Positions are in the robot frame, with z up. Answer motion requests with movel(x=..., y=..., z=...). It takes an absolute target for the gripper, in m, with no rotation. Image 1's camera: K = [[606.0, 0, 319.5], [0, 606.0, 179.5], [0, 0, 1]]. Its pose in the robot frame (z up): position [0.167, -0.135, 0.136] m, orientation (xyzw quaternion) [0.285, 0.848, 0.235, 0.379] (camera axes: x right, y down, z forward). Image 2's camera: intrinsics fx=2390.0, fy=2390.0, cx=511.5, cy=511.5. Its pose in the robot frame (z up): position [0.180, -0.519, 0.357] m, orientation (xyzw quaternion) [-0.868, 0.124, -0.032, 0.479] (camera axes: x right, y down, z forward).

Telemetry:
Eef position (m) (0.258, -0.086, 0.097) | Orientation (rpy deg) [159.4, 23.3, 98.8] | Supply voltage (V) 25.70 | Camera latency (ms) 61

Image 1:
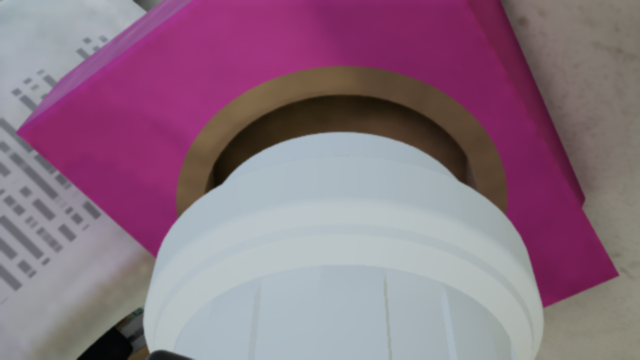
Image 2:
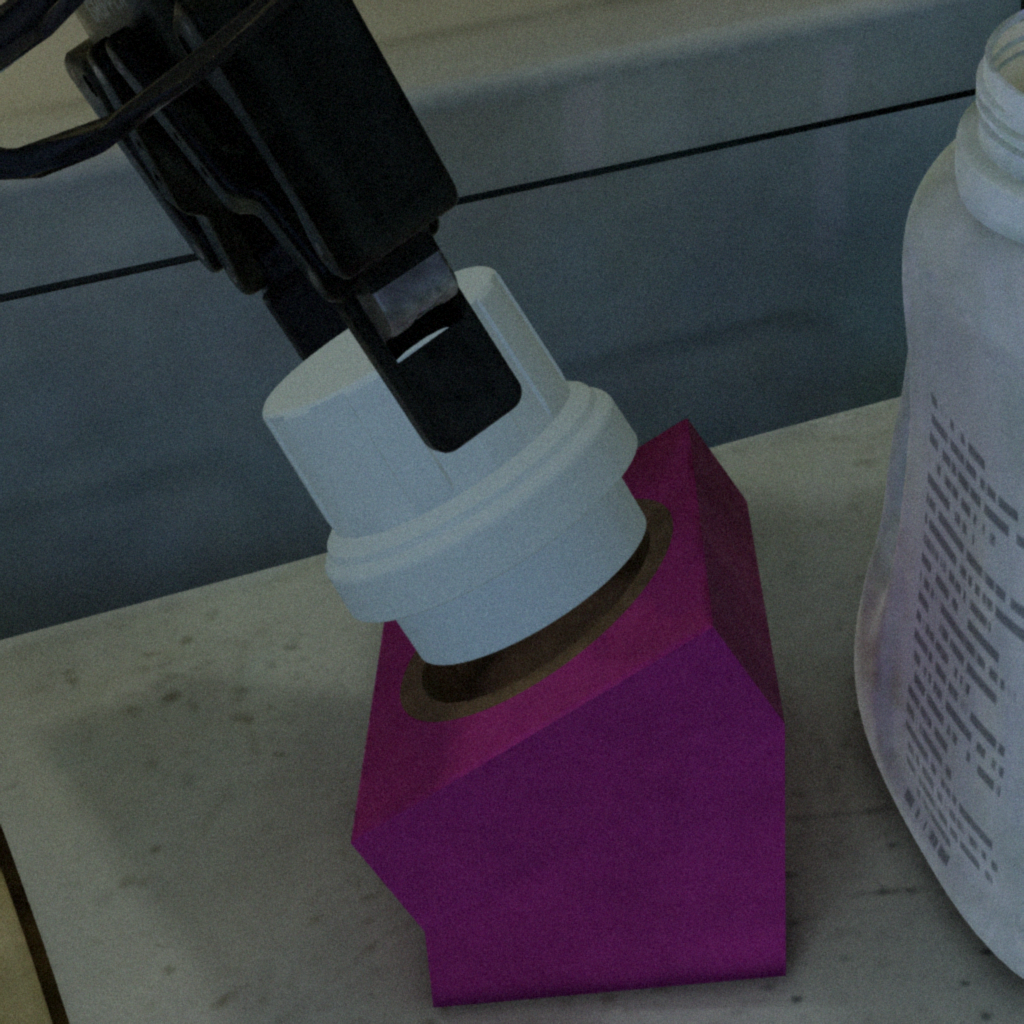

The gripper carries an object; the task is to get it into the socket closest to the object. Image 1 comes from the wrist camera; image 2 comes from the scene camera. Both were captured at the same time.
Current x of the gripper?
0.258 m
